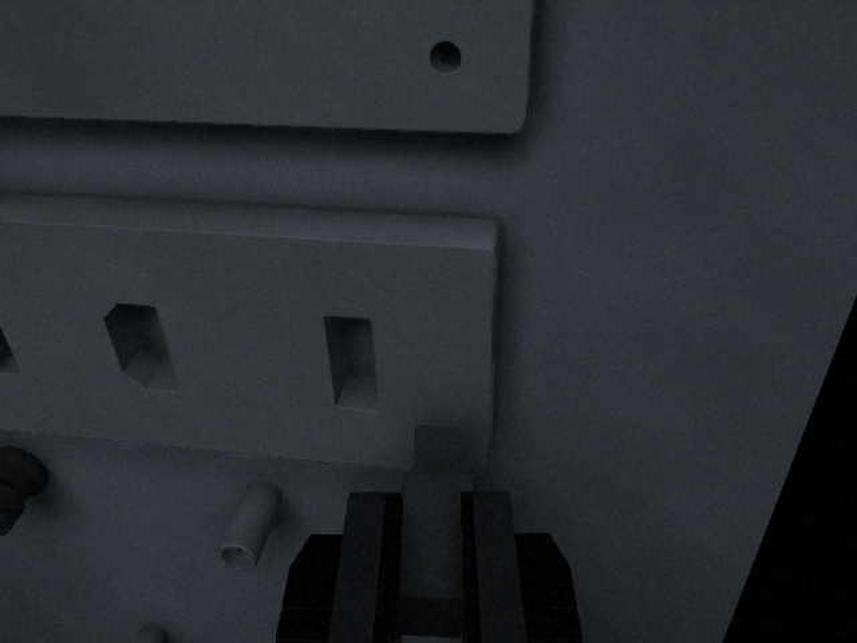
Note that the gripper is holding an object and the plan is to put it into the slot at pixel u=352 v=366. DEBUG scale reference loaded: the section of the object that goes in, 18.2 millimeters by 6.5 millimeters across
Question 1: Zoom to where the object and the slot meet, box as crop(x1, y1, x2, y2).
crop(200, 113, 730, 643)
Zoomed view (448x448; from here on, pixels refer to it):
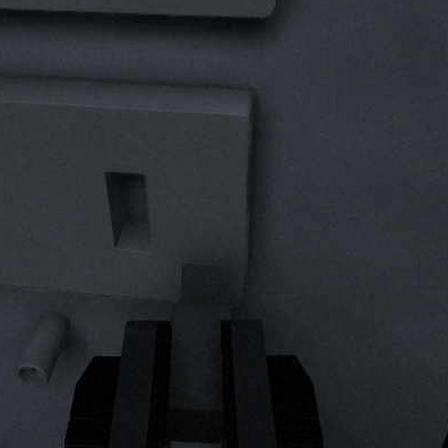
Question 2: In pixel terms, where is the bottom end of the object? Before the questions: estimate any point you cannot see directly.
[196, 298]
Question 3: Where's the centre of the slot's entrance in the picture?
[129, 214]
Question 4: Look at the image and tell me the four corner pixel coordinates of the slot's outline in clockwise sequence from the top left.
[104, 172], [144, 175], [151, 252], [115, 249]
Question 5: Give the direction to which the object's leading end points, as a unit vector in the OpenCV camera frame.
[0.01, -0.62, 0.79]
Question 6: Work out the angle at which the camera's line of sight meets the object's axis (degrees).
49°
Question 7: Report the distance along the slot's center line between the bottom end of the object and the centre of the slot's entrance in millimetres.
11 mm
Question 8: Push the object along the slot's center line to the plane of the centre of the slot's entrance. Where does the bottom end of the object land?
[205, 257]
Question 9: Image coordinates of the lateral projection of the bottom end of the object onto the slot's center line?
[114, 253]
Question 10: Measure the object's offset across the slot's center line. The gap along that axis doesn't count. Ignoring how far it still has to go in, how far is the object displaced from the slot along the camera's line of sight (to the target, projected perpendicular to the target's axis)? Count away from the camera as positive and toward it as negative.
+6 mm
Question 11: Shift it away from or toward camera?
Toward
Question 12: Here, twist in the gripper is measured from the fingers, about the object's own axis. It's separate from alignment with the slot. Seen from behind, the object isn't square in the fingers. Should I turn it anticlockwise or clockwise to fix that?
anticlockwise
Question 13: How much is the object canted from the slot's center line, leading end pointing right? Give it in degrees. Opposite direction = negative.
-8
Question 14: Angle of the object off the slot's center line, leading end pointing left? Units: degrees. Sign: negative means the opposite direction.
8
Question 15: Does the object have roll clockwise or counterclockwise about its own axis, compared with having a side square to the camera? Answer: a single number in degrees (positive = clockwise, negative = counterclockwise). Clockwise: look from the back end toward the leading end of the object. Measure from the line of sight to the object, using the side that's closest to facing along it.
5
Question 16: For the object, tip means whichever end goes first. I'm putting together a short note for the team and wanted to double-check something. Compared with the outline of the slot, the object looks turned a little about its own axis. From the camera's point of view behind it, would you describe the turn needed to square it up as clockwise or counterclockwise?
Counterclockwise
